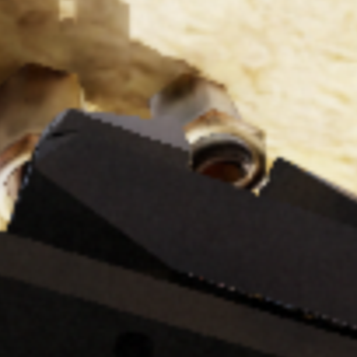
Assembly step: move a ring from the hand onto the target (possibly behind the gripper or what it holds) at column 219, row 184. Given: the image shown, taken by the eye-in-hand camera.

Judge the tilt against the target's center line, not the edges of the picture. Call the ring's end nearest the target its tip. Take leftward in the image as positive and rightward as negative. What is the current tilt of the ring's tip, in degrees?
-14.0°
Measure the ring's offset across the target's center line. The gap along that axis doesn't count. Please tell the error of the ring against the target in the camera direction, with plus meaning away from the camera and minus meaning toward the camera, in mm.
-11.8 mm
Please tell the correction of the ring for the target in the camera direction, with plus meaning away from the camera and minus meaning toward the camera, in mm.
+11.8 mm
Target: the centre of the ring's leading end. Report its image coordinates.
(218, 156)
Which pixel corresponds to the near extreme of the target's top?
(207, 156)
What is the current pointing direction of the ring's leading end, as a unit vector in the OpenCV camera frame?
[-0.01, -0.47, 0.88]
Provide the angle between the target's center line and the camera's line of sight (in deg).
38.3°
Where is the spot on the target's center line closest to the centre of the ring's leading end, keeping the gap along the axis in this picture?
(222, 192)
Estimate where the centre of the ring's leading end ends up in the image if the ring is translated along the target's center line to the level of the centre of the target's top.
(215, 149)
